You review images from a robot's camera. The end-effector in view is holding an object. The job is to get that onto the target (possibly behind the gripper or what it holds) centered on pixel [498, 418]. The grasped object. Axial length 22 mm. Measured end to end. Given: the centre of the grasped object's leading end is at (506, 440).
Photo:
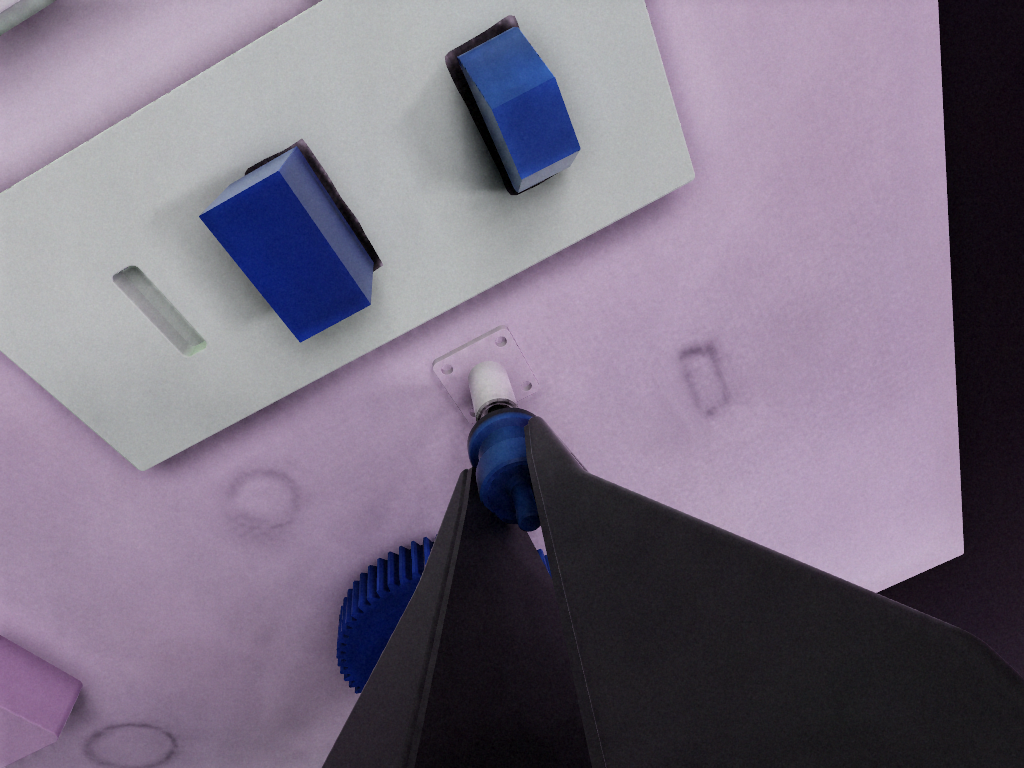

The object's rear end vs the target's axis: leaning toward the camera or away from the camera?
toward

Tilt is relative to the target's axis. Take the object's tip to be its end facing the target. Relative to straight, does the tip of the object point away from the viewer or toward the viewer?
away

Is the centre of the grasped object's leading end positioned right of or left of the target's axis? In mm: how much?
0 mm

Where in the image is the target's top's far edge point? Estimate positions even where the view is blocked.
(503, 436)

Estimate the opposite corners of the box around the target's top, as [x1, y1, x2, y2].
[476, 399, 520, 436]

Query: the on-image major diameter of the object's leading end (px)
81 px

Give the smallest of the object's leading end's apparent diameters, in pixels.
66 px

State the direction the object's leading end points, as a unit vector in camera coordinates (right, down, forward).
[-0.16, -0.47, 0.87]

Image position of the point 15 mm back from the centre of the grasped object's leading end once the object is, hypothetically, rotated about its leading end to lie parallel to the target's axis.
(522, 497)

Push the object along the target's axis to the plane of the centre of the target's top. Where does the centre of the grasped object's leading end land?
(500, 418)
